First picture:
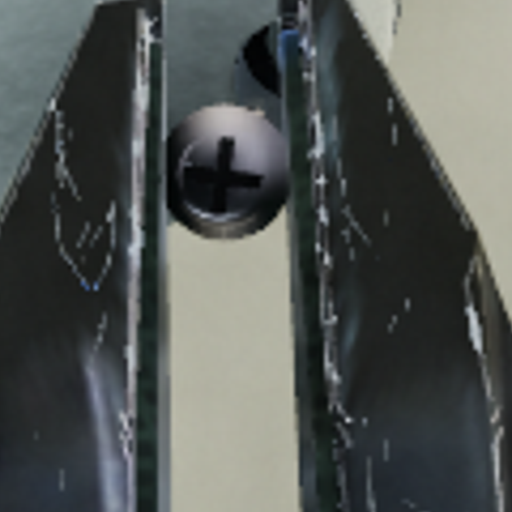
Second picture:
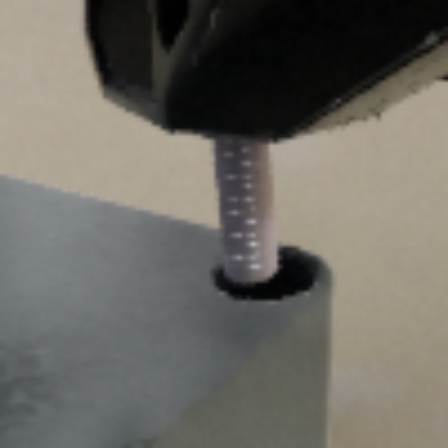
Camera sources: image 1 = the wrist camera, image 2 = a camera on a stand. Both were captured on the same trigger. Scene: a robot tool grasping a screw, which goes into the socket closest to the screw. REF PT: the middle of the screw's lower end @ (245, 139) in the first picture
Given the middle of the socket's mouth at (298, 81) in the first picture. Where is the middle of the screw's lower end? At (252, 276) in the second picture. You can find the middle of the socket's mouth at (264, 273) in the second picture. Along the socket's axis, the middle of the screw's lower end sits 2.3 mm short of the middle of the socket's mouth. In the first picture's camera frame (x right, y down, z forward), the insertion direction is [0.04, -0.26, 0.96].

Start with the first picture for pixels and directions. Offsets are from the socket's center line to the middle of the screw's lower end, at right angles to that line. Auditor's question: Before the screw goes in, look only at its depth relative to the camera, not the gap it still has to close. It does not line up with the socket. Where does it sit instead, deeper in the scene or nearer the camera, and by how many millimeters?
Deeper in the scene, 3.6 mm
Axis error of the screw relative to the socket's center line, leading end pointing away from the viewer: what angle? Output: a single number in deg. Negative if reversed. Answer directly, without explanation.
+13
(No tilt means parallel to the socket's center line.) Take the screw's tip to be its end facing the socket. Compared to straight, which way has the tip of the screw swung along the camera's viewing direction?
Away from the camera
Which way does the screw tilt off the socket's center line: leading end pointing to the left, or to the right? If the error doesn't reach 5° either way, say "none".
none
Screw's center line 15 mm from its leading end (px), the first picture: (232, 161)
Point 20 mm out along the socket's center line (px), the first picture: (288, 181)
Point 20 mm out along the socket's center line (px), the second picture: (277, 31)
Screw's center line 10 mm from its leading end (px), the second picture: (241, 150)
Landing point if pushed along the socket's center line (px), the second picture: (251, 301)
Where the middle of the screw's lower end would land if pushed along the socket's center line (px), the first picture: (246, 129)
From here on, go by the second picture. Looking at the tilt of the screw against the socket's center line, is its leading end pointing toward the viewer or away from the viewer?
Toward
